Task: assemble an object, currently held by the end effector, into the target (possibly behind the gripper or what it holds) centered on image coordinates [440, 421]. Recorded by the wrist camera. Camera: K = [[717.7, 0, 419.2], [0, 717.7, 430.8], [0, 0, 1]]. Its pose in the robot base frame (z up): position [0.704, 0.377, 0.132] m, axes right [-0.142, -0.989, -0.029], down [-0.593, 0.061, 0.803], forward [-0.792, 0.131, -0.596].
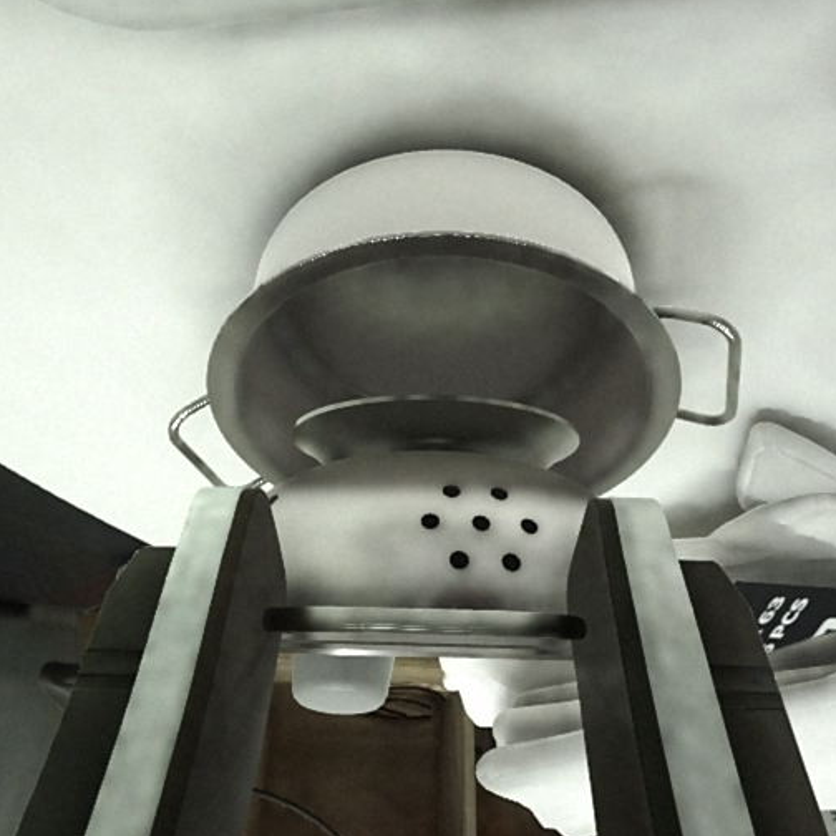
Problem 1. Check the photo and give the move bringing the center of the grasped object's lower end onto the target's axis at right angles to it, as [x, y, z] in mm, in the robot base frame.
[-8.2, -0.1, 0.0]
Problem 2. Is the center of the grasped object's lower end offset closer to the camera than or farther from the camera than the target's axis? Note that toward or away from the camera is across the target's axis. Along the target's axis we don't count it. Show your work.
Leading end at (434, 441), target at (440, 421)
Gap along the axis ≈ 11.2 mm
Pushed straight in, it lands at (435, 397)
Its miss has a component of 23.7 px closer to the camera
Scale that way ≈ 2.9 px/mm
Offset = 23.7 / 2.9 = 8.2 mm
Answer: Closer
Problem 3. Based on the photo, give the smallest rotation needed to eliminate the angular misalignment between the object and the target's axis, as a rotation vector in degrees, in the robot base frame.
[3, 20, 0]
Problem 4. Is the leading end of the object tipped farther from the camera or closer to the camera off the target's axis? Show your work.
If it were straight, the object would be seen about 54° from end-on
It's seen about 74° from end-on
Its rear end leans 74 - 54 = 20° farther from the camera, so its leading end points closer to the camera
Answer: Closer
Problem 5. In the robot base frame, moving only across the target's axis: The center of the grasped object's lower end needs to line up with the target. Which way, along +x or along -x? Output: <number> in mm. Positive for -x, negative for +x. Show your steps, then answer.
Move right ≈ 1.2 mm, along [-0.13, -0.99, 0.00]
Move farther from the camera ≈ 8.2 mm, along [-0.99, 0.13, 0.00]
x: 1.2 × -0.13 + 8.2 × -0.99 = -8.3 mm
Answer: 8.3
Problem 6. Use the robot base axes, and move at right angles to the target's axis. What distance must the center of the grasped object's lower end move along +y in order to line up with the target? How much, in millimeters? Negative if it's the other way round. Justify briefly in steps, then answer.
Move right ≈ 1.2 mm, along [-0.13, -0.99, 0.00]
Move farther from the camera ≈ 8.2 mm, along [-0.99, 0.13, 0.00]
y: 1.2 × -0.99 + 8.2 × 0.13 = -0.1 mm
Answer: -0.1
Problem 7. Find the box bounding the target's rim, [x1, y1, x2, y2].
[233, 257, 655, 523]
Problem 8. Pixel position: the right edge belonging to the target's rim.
(650, 425)
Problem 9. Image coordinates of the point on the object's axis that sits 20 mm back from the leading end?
(433, 541)
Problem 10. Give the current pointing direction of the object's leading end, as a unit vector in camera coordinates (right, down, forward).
[0.02, -0.96, 0.28]
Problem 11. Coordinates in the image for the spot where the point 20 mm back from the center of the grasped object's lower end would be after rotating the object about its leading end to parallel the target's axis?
(433, 529)
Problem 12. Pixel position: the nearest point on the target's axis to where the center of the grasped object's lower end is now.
(440, 464)
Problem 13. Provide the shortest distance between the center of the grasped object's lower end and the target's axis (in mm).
8.2
